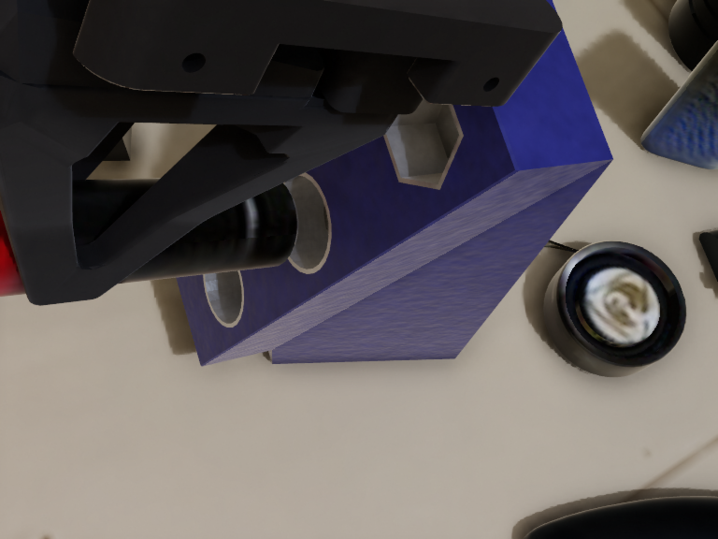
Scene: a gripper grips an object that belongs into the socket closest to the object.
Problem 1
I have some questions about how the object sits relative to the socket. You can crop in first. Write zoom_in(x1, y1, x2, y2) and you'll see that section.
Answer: zoom_in(20, 50, 460, 490)
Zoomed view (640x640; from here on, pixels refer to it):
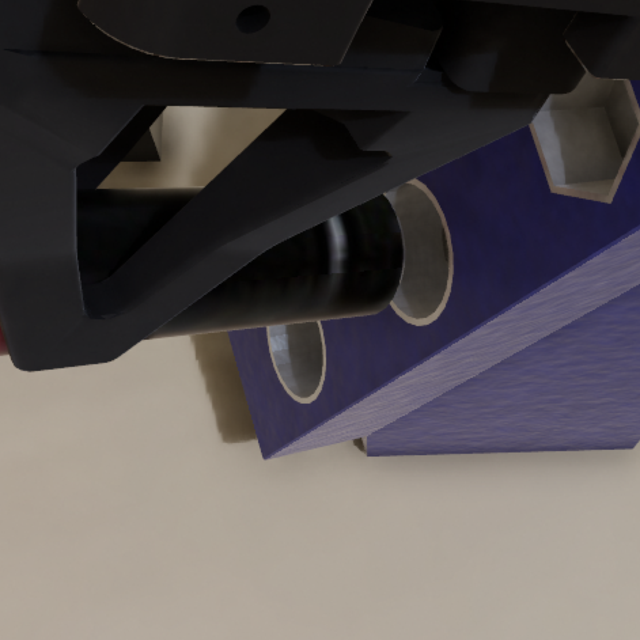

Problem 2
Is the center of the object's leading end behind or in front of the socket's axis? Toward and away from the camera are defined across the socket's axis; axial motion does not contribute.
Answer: in front

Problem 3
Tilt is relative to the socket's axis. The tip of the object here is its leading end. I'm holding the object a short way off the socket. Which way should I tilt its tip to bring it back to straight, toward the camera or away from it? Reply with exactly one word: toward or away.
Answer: toward

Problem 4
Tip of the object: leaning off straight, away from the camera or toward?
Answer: Away

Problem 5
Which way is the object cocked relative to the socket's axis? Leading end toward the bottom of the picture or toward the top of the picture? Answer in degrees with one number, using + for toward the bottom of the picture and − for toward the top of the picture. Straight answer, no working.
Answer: +3

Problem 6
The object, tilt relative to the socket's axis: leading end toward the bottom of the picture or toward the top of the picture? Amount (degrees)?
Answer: 3 degrees down

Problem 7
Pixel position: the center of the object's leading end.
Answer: (371, 248)

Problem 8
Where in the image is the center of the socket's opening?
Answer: (410, 251)

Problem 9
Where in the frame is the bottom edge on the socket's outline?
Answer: (420, 319)

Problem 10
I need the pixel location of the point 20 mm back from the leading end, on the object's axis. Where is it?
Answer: (268, 256)

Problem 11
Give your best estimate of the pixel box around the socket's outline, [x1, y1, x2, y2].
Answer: [374, 182, 449, 319]

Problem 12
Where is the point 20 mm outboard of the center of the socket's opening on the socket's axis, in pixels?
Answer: (308, 266)

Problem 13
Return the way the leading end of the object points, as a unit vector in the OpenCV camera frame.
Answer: [0.76, -0.09, 0.64]

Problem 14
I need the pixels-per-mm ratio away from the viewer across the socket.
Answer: 3.0

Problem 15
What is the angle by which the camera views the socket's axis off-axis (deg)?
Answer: 58

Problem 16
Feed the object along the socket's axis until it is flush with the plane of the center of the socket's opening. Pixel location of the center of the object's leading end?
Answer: (412, 243)
